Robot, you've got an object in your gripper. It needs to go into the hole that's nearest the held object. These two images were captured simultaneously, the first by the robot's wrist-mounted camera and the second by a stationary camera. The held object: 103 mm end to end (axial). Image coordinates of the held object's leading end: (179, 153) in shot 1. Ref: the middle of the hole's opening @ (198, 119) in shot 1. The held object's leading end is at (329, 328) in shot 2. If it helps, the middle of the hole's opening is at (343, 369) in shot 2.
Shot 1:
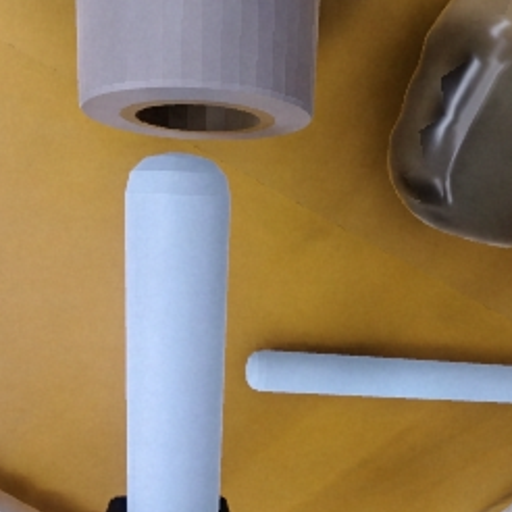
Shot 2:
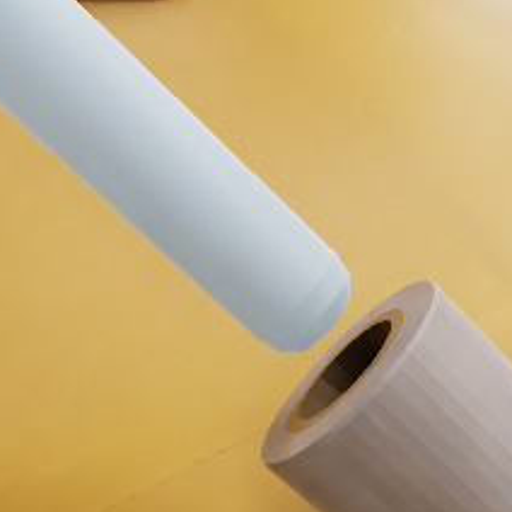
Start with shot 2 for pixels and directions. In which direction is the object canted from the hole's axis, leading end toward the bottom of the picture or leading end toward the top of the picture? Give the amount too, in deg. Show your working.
Leading end at (329, 328)
30 mm back along its center line: (128, 139)
If it were straight, that would be at (129, 134)
The difference has a component of 4.4 px toward the bottom of the picture
At about 9.4 px/mm, that's 4.4 / 9.4 = 0.5 mm
Its rear end leans asin(0.5 / 30) = 1° that way, so its leading end points toward the top of the picture
Final answer: Up, 1°
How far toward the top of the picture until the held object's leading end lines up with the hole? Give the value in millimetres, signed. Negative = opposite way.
-2.4
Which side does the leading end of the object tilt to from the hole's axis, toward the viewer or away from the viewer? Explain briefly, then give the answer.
Leading end at (329, 328)
30 mm back along its center line: (128, 139)
If it were straight, that would be at (129, 134)
The difference has a component of 2.5 px away from the viewer
At about 1.95 px/mm, that's 2.5 / 1.95 = 1.3 mm
Its rear end leans asin(1.3 / 30) = 2° that way, so its leading end points toward the viewer
Final answer: Toward
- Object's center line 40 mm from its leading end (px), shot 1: (175, 441)
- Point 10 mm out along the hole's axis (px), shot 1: (197, 199)
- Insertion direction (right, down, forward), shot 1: [0.03, -0.99, -0.16]
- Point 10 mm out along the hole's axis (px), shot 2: (281, 310)
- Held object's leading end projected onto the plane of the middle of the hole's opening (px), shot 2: (356, 354)
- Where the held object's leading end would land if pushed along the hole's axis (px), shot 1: (179, 117)
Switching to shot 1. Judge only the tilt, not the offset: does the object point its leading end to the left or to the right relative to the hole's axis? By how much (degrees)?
Right, 1°
